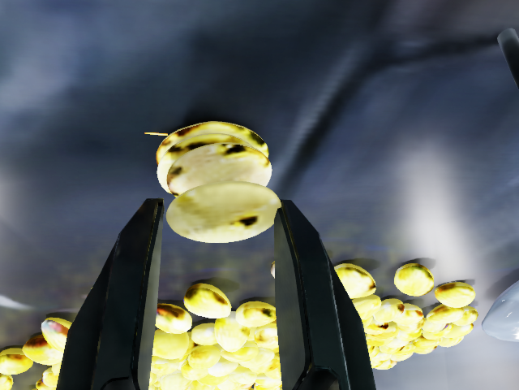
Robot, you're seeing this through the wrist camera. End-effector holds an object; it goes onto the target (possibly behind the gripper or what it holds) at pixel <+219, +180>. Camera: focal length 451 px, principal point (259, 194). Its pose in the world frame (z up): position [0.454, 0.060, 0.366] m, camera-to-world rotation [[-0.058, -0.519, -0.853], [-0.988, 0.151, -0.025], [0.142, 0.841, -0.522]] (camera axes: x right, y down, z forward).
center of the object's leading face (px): (224, 208)
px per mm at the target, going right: 3.1
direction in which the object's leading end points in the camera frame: [-0.13, -0.85, 0.51]
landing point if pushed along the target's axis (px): (219, 167)

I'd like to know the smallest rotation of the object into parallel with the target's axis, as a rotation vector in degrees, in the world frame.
[1, 1, 0]

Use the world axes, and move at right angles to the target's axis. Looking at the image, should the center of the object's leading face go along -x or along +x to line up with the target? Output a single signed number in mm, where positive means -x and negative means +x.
7.3

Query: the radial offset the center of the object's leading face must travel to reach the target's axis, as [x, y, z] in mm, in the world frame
[-7.3, 0.9, 0.0]

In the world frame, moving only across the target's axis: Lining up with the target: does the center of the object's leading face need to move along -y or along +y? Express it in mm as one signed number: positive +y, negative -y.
0.9

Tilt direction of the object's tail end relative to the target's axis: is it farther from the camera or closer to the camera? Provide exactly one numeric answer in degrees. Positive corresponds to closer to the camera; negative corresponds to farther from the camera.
-1

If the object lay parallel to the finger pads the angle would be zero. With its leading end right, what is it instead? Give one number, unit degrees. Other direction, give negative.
-6

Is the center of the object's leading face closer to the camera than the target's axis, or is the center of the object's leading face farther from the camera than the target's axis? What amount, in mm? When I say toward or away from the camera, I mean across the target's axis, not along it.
7.3 mm closer

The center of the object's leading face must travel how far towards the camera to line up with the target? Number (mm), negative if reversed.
-7.3

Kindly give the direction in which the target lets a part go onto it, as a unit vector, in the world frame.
[0.00, 0.00, -1.00]
